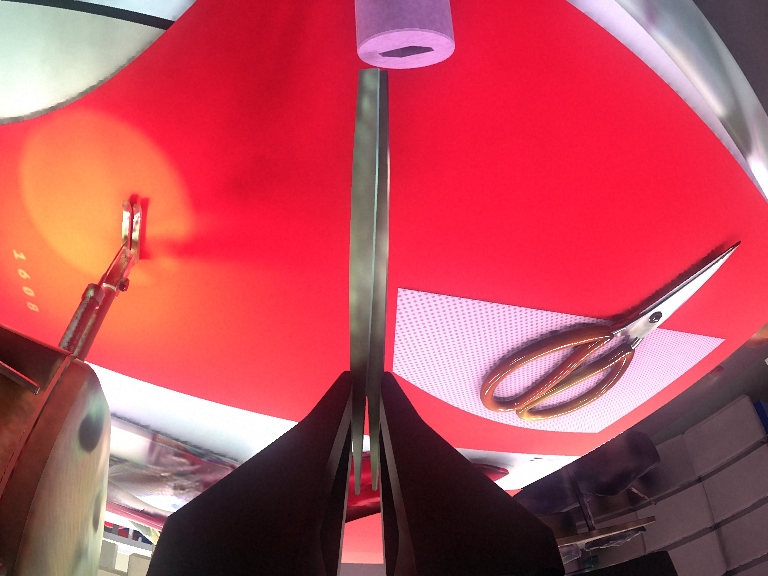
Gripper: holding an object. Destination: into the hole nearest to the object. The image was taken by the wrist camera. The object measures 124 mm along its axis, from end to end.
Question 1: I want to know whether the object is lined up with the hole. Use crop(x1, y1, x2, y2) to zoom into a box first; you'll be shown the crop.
crop(220, 20, 450, 250)
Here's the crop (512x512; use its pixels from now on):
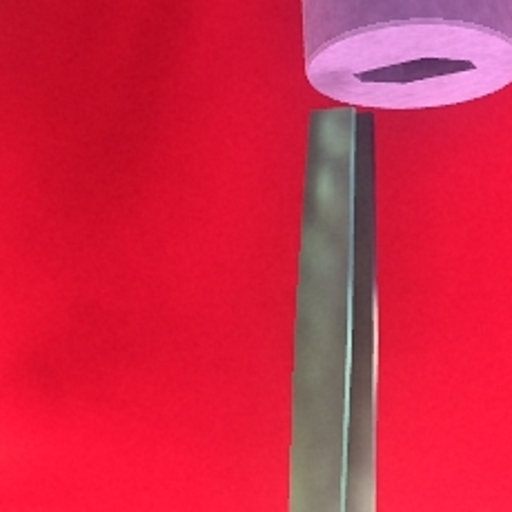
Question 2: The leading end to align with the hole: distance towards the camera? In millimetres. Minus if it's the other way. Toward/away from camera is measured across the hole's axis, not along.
-0.7
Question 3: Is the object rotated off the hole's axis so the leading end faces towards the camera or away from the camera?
Towards
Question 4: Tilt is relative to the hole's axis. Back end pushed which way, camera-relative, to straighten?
Toward the camera.
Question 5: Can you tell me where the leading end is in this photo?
[341, 109]
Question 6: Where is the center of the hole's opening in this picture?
[414, 70]
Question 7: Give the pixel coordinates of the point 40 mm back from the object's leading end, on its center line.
[331, 480]
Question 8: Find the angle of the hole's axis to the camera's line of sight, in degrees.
66 degrees
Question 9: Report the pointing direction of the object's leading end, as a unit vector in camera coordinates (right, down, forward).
[0.03, -0.96, -0.29]
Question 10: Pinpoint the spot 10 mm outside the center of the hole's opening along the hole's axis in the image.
[421, 155]
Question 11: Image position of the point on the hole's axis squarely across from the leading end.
[417, 107]
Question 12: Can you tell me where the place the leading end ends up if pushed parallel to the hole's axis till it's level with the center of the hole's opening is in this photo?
[339, 72]
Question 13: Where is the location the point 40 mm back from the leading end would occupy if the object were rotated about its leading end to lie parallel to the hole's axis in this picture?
[364, 484]
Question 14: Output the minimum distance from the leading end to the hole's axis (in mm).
8.0 mm
